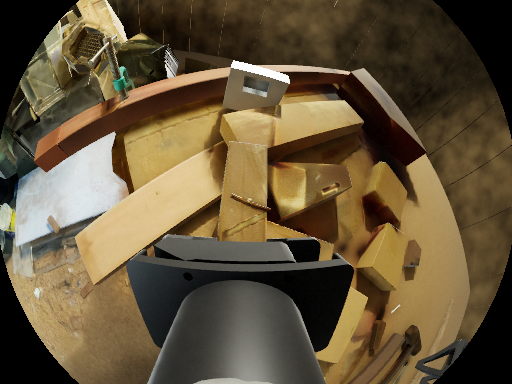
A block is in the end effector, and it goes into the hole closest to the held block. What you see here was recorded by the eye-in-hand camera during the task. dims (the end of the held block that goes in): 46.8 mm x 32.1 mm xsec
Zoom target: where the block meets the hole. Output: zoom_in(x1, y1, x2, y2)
zoom_in(120, 30, 390, 300)
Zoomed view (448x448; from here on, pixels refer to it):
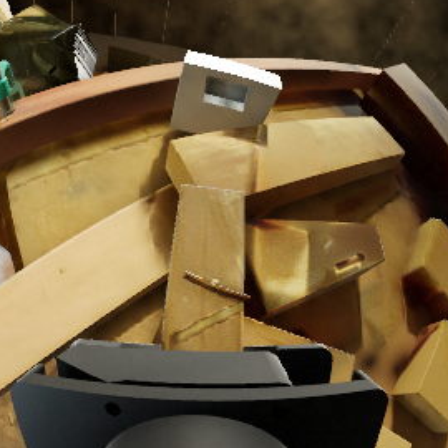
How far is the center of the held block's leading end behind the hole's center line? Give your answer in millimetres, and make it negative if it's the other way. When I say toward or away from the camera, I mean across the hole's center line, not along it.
-0.1
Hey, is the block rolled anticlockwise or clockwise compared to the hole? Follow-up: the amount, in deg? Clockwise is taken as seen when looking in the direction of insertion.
8 deg anticlockwise
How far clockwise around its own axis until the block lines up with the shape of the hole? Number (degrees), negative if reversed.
8
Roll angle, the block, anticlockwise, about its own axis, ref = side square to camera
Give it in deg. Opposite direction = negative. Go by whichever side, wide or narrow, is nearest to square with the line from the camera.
-2
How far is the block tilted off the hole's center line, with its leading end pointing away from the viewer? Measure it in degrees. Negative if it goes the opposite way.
2
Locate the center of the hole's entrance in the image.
[225, 94]
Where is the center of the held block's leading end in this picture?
[213, 201]
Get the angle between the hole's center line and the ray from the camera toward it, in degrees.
33
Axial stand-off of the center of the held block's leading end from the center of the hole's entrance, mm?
Hard to tell from this far: probably 120 to 153 mm. A closer look would help.
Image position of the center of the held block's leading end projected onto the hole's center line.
[213, 201]
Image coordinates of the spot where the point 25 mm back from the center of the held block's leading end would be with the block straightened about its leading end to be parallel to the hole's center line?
[210, 230]
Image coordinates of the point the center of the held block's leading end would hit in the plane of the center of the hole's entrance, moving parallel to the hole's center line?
[226, 94]
